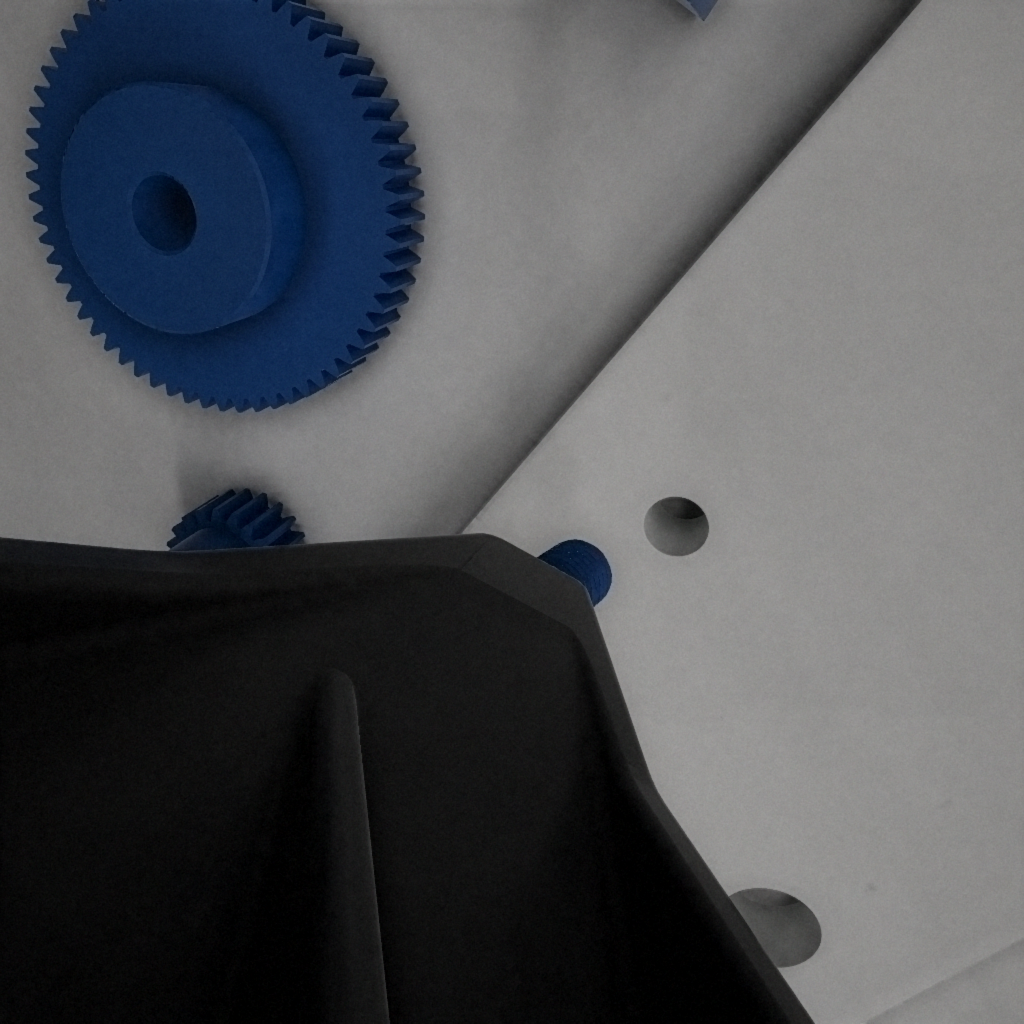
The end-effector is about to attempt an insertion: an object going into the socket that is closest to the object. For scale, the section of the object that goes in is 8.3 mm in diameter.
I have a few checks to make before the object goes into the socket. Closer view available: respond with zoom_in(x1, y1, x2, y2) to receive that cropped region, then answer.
zoom_in(480, 360, 760, 640)
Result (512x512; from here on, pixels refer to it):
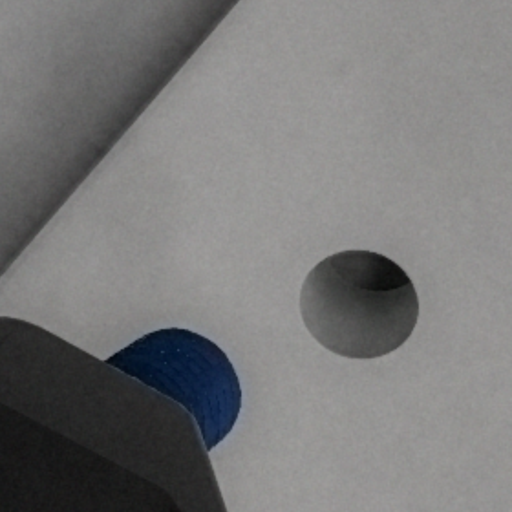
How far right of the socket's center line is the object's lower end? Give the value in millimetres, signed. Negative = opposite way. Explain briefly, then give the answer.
Leading end at (180, 388), socket at (358, 305)
Gap along the axis ≈ 26.9 mm
Pushed straight in, it lands at (253, 242)
Its miss has a component of 120.5 px left
Scale that way ≈ 12.94 px/mm
Offset = 120.5 / 12.94 = 9.3 mm
Answer: -9.3
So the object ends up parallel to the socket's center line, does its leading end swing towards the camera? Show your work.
Leading end at (180, 388)
10 mm back along its center line: (117, 436)
If it were straight, that would be at (144, 461)
The difference has a component of 10.7 px towards the camera
At about 14.76 px/mm, that's 10.7 / 14.76 = 0.7 mm
Its rear end leans asin(0.7 / 10) = 4° that way, so its leading end points away from the camera
Answer: Yes
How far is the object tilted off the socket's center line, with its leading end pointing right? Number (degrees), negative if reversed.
12
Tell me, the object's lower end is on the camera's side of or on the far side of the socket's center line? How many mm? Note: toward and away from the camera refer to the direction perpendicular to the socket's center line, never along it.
Camera's side, 1.8 mm
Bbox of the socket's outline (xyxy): [300, 251, 416, 358]
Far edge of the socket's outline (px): (337, 354)
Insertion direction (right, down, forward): [0.28, -0.37, 0.89]
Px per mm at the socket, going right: 13.0
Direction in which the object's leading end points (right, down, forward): [0.44, -0.22, 0.87]
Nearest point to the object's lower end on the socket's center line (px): (308, 467)
